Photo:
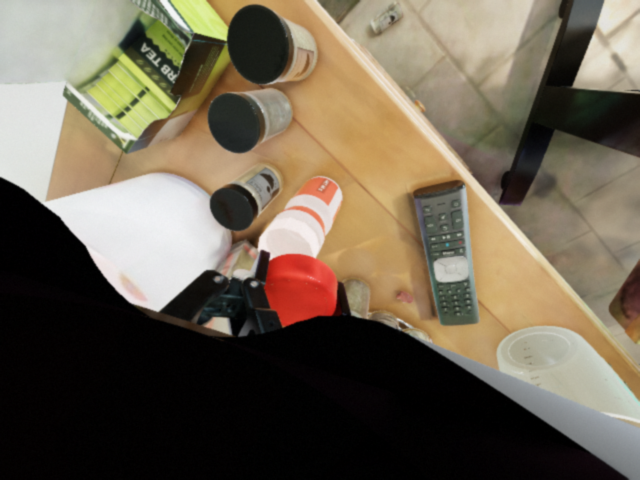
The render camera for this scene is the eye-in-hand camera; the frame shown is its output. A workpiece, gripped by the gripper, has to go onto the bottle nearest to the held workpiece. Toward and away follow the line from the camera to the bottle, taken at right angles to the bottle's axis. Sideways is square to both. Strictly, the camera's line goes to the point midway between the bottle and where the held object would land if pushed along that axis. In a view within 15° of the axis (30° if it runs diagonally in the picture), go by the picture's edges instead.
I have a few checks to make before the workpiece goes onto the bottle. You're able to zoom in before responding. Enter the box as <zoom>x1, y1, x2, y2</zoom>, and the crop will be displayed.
<zoom>230, 190, 420, 380</zoom>
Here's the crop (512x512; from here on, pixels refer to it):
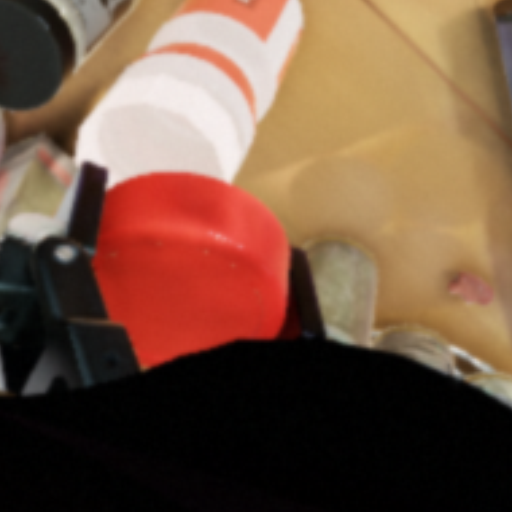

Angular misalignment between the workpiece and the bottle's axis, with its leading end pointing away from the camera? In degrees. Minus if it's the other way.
-2

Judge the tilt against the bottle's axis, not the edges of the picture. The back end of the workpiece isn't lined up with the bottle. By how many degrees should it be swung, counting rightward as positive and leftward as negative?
-10°

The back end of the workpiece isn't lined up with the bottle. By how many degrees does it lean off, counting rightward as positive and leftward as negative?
+10°
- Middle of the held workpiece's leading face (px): (184, 250)
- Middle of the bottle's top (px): (150, 169)
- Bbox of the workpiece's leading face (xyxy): [80, 170, 288, 318]
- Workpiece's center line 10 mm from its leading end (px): (179, 279)
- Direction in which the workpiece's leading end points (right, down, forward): [0.08, -0.60, 0.80]
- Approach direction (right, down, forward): [0.22, -0.51, 0.83]
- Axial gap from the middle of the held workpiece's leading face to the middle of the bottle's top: 30.5 mm
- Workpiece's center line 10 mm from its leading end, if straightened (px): (173, 275)
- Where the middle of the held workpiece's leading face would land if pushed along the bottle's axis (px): (214, 184)
